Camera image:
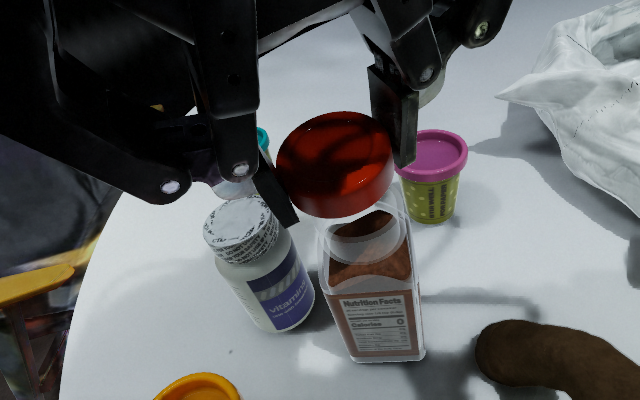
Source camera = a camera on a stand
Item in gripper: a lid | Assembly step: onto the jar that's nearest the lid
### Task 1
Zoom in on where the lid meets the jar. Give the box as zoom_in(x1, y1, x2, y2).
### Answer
zoom_in(240, 100, 440, 300)
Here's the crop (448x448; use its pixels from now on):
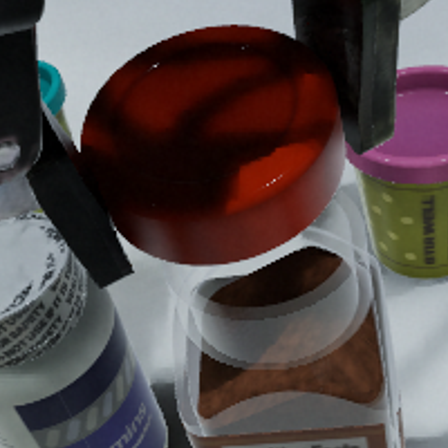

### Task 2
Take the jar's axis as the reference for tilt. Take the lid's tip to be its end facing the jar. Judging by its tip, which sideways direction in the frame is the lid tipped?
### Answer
Right

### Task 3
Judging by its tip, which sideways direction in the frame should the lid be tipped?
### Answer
Left

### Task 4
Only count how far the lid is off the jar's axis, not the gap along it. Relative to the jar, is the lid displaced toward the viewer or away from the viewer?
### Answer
Away from the viewer

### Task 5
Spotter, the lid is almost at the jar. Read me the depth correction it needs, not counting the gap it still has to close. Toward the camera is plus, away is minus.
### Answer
+5.9 mm

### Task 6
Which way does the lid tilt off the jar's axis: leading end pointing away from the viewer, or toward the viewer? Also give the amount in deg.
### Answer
away, 9.5°

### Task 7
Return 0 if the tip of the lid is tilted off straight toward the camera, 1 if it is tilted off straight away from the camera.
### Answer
1
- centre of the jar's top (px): [260, 238]
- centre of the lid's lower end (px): [220, 163]
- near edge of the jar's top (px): [280, 315]
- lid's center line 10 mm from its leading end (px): [208, 125]
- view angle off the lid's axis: 42.8°
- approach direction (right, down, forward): [0.23, 0.72, 0.66]
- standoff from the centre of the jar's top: 14.5 mm
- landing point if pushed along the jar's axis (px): [235, 222]
